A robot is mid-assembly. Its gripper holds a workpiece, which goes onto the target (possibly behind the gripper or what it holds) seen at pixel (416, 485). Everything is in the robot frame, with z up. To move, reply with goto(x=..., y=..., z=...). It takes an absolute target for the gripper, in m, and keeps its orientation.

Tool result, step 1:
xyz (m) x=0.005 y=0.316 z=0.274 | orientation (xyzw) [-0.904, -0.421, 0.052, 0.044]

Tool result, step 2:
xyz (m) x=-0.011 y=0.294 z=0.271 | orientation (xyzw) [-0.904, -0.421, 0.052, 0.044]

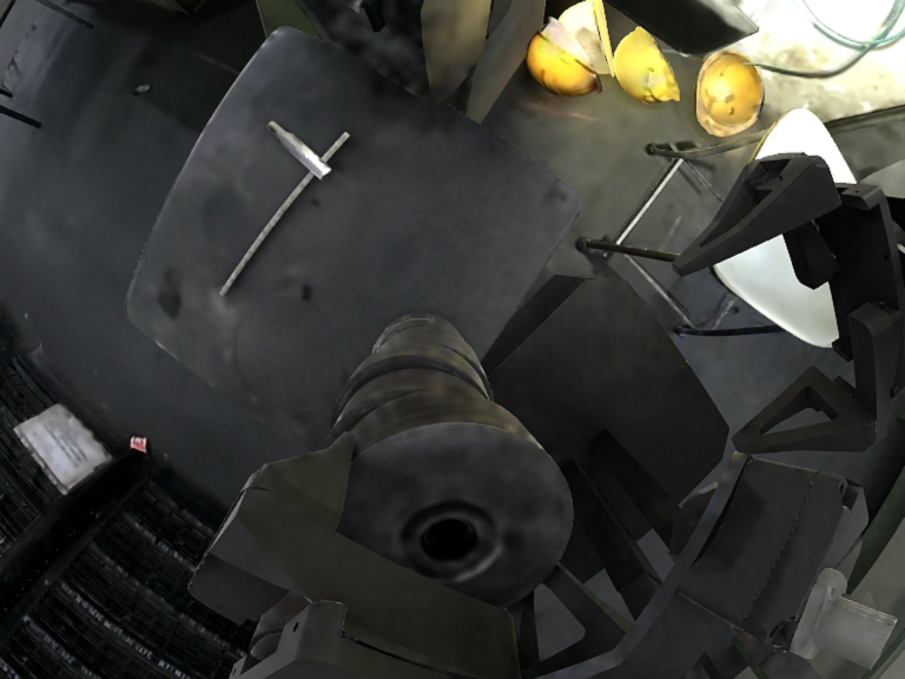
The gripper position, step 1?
x=0.005 y=0.316 z=0.274

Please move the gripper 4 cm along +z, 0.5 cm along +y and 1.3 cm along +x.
goto(x=0.002, y=0.299, z=0.311)

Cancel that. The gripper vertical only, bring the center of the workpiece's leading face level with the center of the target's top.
goto(x=-0.011, y=0.294, z=0.260)
